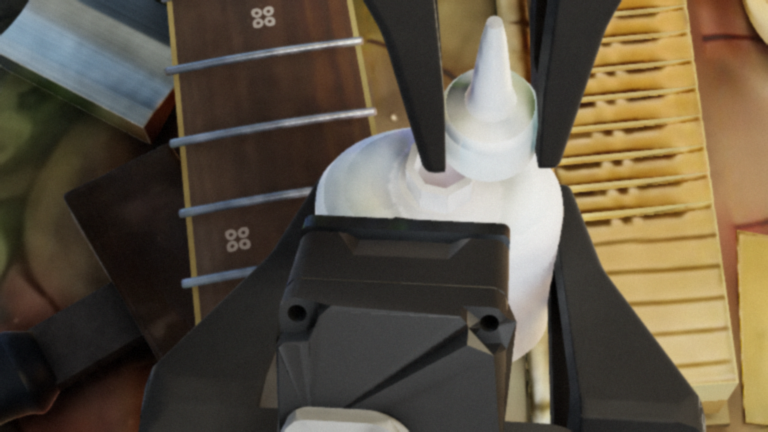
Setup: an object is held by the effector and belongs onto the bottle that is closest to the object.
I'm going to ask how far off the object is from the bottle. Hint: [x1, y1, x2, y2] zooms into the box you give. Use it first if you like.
[370, 0, 630, 260]
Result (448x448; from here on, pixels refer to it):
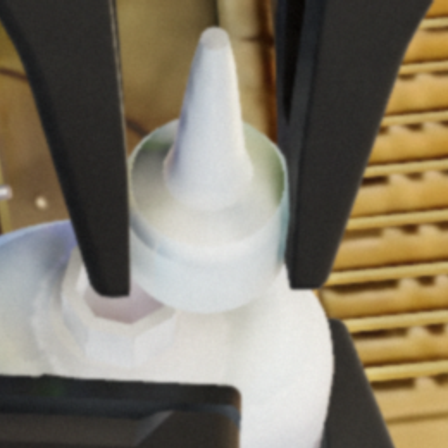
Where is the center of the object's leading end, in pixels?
(204, 238)
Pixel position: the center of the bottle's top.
(123, 281)
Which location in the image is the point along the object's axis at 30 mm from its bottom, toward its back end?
(213, 72)
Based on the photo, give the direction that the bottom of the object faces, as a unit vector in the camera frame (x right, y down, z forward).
[0.04, 0.43, 0.90]
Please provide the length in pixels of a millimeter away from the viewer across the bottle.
9.2
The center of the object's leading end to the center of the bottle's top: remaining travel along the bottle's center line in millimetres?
4.0 mm
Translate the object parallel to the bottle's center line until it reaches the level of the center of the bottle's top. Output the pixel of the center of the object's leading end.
(203, 255)
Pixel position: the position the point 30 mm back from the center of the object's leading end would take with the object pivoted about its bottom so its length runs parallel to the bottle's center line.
(212, 92)
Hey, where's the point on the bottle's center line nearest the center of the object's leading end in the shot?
(122, 264)
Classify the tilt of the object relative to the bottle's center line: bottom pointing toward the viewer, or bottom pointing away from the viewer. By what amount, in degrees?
Toward, 4°
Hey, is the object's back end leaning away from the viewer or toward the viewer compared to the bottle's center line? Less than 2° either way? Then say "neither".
Away
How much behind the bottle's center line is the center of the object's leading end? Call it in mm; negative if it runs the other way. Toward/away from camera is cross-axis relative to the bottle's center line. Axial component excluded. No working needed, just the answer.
2.9
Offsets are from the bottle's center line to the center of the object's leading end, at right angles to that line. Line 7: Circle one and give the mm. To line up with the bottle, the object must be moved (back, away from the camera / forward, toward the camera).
Forward, toward the camera, 2.9 mm
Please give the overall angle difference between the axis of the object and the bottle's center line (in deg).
4°
